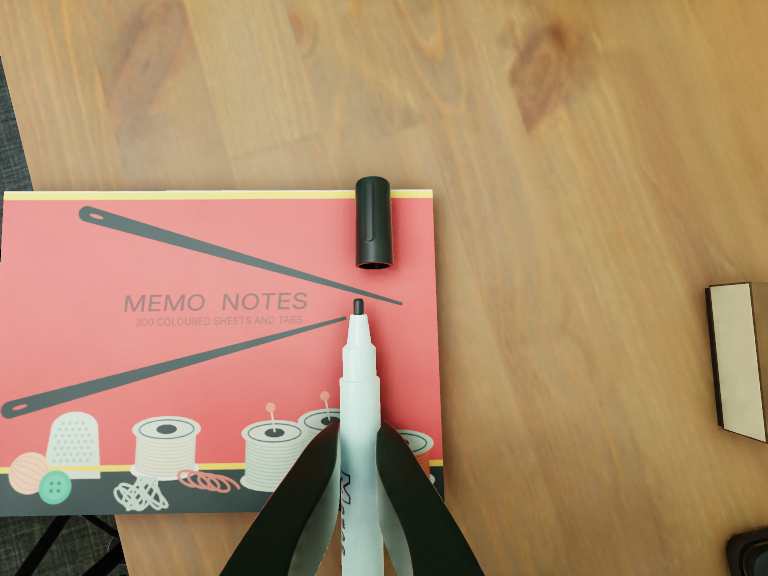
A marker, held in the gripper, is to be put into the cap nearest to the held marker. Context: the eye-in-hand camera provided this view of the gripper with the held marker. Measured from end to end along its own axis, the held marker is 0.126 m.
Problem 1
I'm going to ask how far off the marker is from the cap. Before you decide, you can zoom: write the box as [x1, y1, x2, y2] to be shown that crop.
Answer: [280, 230, 430, 380]
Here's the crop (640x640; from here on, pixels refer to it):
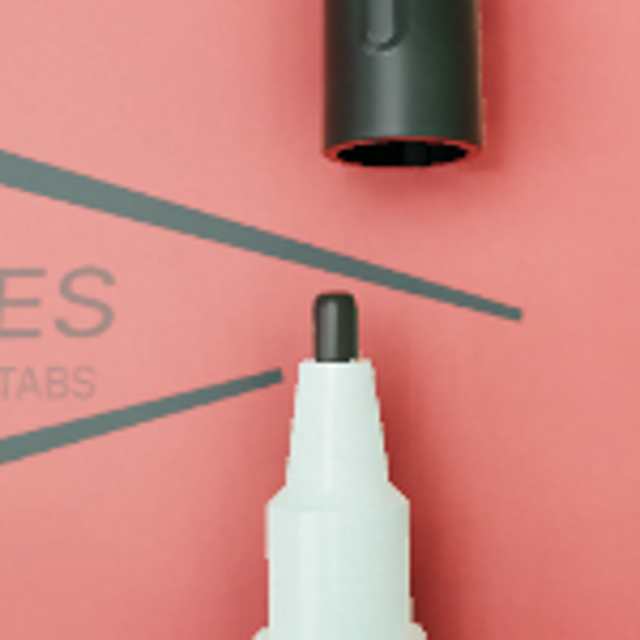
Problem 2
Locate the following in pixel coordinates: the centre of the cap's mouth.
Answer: [402, 154]
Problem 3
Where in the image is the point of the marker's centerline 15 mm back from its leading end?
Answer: [337, 467]
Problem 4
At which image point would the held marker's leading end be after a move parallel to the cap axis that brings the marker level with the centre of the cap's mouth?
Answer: [332, 136]
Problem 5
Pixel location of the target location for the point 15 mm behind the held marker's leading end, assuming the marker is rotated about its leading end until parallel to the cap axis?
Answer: [336, 468]
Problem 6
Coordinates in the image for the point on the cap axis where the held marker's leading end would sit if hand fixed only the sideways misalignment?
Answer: [405, 300]
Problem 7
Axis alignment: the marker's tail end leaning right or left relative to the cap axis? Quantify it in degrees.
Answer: 0°
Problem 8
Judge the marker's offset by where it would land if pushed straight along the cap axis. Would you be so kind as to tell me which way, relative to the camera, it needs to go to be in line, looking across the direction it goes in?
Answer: Away from the camera
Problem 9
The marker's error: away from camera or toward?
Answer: Toward the camera.
